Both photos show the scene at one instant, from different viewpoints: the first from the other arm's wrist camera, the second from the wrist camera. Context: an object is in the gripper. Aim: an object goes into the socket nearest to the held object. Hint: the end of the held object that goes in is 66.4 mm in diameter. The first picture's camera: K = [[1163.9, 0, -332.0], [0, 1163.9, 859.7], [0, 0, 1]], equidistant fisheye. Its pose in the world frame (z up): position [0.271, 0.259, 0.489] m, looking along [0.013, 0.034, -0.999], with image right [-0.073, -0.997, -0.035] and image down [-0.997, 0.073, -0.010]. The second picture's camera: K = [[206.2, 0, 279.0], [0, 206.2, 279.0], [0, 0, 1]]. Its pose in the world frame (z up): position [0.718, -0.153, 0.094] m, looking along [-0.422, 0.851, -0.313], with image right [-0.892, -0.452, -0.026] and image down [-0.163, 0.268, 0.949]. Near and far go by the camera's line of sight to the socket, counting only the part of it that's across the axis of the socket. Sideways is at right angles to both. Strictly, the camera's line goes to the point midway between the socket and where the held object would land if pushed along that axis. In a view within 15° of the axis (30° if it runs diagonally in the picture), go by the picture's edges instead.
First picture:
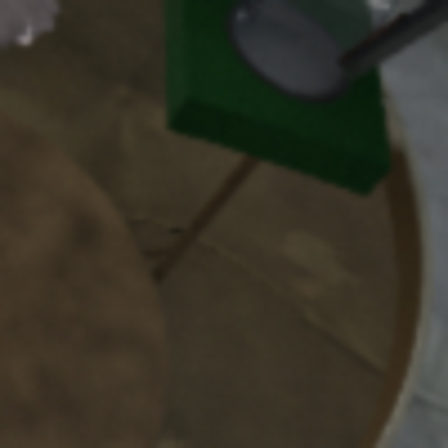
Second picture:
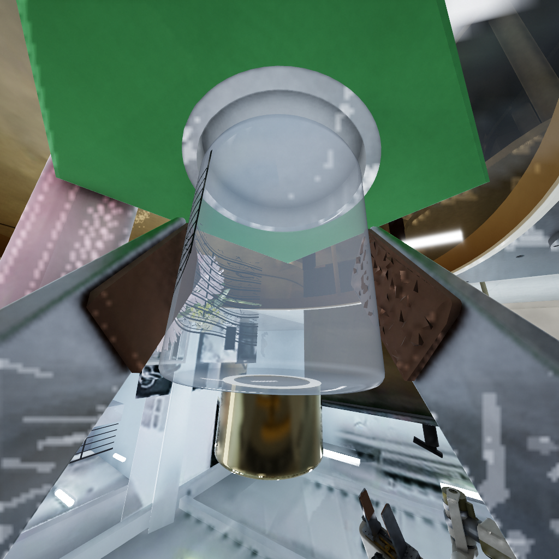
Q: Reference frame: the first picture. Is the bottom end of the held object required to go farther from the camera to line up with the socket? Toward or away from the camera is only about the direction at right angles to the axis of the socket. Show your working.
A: The first picture: leading end at (286, 49), socket at (290, 48)
The second picture: leading end at (280, 191), socket at (280, 183)
Let g be the gap along the axis, d the offset away from the first picture's camera, and s the offset to the right in the first picture
s ≈ -1.5 mm
In the first picture it looks -1.5 mm out along the axis: 0.76 g + 0.65 d = -1.5
In the second picture it looks 3.3 mm out along the axis: 0.73 g - 0.63 d - 0.28 s = 3.3
Solving: g = 1.0 mm, d = -3.4 mm
Answer: yes

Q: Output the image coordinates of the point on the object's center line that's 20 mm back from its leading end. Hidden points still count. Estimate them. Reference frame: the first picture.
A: (300, 27)

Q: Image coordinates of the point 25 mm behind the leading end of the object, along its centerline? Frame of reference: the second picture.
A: (278, 241)

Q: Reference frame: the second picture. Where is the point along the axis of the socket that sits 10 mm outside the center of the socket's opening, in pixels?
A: (280, 202)

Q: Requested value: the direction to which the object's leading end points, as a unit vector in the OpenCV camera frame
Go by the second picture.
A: [0.04, -0.94, 0.33]

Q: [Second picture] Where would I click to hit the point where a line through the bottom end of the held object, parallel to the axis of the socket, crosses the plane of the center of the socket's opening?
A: (280, 189)

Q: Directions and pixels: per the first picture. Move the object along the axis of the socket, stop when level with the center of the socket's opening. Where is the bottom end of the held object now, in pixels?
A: (285, 49)

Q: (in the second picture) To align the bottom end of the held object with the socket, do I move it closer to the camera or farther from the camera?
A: closer

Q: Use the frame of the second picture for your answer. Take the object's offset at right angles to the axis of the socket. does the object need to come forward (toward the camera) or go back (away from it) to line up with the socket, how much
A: forward, 3.8 mm
